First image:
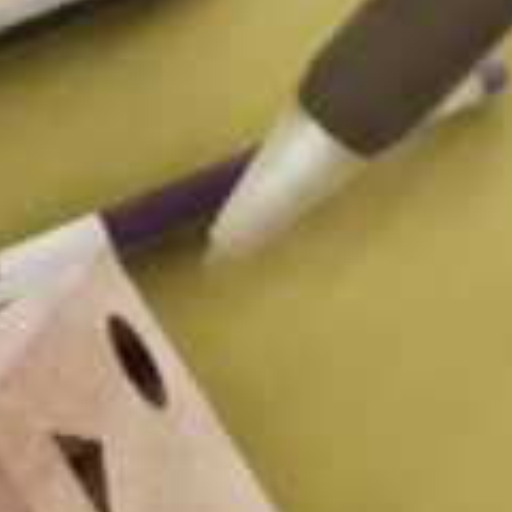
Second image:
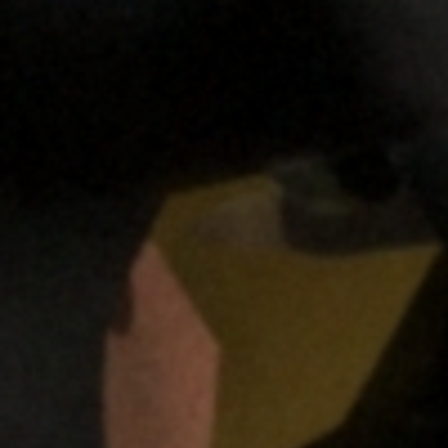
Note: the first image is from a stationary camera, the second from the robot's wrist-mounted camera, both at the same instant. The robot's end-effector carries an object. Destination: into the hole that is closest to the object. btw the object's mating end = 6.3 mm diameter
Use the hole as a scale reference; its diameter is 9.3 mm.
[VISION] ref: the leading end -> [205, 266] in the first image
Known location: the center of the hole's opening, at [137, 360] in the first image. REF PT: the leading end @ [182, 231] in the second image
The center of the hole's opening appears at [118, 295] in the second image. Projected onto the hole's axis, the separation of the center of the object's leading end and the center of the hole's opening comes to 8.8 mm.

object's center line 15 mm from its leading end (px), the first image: [309, 151]
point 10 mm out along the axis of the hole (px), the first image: [234, 306]
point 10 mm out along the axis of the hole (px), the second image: [198, 282]
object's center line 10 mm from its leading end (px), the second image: [245, 221]
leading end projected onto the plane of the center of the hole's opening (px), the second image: [113, 243]
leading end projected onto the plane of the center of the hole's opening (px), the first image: [125, 312]
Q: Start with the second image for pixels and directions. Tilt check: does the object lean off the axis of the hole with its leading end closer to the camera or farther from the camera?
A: farther
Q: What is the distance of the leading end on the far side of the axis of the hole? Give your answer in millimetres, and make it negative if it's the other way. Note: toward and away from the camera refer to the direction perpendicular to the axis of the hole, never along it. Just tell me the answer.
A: 0.3
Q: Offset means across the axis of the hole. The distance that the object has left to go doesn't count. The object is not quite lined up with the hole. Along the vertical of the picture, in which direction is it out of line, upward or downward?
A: Upward
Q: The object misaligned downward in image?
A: No
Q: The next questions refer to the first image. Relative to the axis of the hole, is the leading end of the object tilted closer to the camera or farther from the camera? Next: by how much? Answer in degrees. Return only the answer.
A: 19° farther
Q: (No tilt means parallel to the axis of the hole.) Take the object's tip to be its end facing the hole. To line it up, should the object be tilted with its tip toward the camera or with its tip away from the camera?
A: Tilt it 19° with its tip toward the camera.
